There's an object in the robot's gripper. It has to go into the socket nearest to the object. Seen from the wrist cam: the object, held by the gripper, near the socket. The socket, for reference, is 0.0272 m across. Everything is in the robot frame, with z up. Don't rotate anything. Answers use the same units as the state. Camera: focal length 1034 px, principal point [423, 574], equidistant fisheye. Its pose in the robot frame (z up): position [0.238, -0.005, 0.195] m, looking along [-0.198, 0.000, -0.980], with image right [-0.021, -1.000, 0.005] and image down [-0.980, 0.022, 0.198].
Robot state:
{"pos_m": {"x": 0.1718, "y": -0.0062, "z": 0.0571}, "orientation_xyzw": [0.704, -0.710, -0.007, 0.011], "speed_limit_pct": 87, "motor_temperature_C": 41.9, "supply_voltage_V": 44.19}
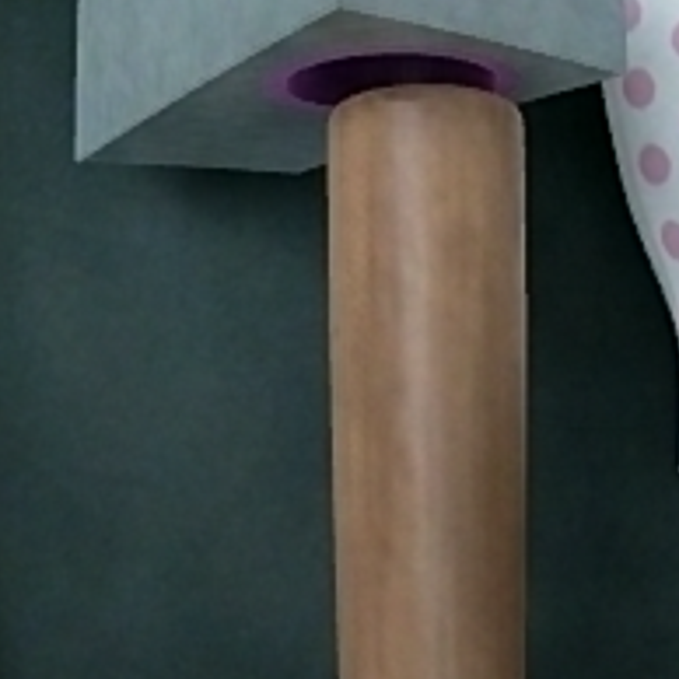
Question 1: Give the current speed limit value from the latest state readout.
87%
